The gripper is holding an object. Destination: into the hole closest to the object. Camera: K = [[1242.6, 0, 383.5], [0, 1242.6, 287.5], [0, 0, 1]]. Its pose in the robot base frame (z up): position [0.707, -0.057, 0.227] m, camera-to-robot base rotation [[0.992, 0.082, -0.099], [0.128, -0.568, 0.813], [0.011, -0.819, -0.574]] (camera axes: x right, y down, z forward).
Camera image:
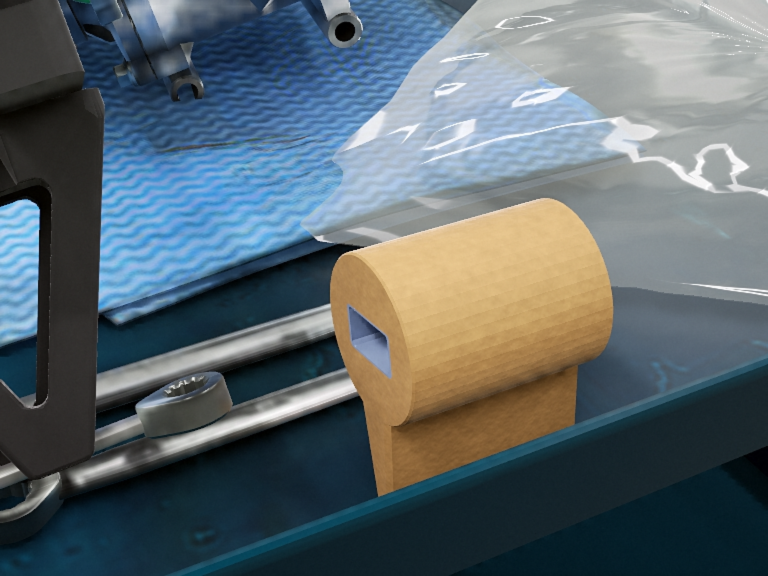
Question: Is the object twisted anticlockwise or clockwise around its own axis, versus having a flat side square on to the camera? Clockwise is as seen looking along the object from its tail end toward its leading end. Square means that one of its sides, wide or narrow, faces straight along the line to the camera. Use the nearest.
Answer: Clockwise
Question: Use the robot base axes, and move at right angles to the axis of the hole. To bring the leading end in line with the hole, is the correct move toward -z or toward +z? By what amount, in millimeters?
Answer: +z, 2.0 mm
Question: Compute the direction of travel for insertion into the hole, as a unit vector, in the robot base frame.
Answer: [0.82, 0.58, 0.00]
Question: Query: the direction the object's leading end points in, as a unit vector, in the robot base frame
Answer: [0.84, 0.52, 0.15]
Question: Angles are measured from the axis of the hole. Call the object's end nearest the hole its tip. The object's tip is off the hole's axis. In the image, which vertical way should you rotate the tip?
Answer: Down
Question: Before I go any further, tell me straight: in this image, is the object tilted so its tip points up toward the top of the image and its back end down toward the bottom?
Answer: Yes
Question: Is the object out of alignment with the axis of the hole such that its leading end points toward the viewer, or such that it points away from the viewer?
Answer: Toward
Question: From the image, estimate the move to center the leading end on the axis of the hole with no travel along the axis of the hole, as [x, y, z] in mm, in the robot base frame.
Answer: [0.6, -0.8, 2.0]
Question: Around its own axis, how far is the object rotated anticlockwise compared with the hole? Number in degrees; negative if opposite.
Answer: 14
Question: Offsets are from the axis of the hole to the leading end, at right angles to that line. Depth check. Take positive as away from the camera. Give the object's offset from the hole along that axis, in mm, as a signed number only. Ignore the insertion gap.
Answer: +2.1
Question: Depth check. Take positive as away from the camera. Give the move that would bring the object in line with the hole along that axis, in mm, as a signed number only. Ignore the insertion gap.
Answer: -2.1
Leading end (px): x=227, y=388
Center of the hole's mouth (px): x=368, y=340
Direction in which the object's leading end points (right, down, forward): [0.90, -0.35, 0.25]
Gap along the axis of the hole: 35.5 mm
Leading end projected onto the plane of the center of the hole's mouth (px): x=366, y=345
